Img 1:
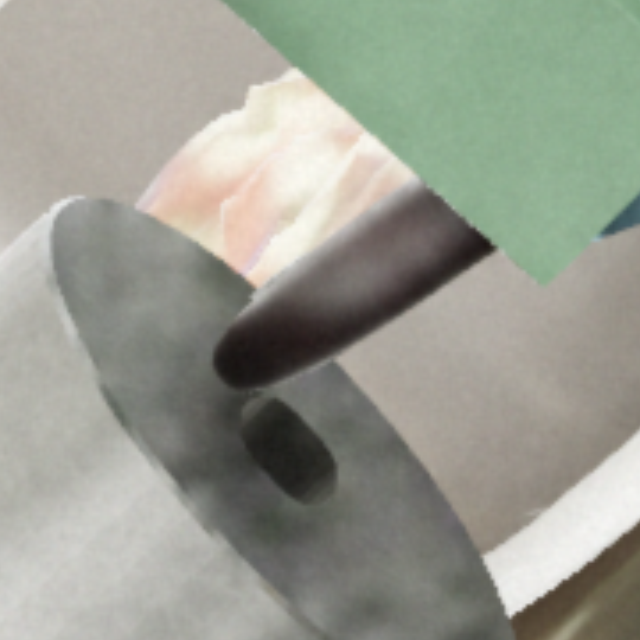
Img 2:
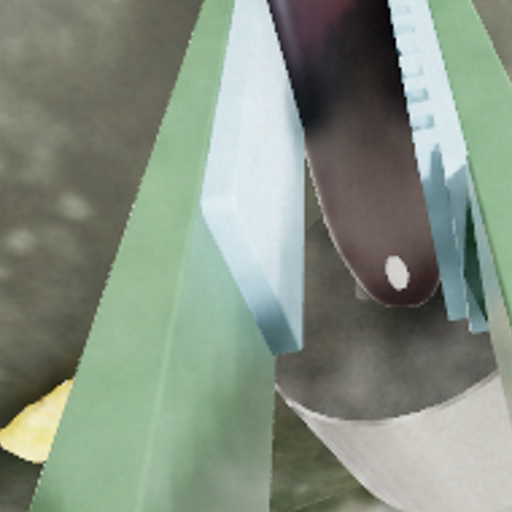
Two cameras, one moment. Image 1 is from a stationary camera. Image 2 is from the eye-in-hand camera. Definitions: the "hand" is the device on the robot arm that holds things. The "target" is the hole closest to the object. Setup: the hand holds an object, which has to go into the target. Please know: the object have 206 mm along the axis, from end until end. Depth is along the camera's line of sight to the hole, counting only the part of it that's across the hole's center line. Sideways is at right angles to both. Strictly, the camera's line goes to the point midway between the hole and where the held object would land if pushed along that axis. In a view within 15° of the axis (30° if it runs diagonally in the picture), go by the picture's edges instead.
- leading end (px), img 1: (230, 367)
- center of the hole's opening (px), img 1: (289, 450)
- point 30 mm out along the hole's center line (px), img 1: (532, 232)
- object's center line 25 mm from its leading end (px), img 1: (436, 225)
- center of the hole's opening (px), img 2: (401, 271)
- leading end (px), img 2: (407, 300)
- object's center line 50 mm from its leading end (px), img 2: (341, 25)
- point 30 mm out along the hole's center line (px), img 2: (326, 151)
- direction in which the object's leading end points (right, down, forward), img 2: [0.21, 0.84, 0.50]
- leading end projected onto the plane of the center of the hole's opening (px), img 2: (411, 306)
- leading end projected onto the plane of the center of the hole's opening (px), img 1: (217, 379)

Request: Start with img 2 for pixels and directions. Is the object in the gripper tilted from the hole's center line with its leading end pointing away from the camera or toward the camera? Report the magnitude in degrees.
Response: toward, 1.4°

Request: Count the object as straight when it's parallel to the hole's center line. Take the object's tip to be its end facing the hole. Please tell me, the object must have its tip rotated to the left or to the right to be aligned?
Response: To the right.

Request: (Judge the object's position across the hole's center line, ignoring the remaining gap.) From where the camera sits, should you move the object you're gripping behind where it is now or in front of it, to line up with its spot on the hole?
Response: Behind

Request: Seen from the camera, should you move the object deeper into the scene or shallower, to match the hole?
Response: Deeper

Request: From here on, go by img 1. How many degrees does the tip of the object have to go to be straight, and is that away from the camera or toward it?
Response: 12.9°, toward the camera

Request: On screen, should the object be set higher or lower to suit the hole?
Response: lower
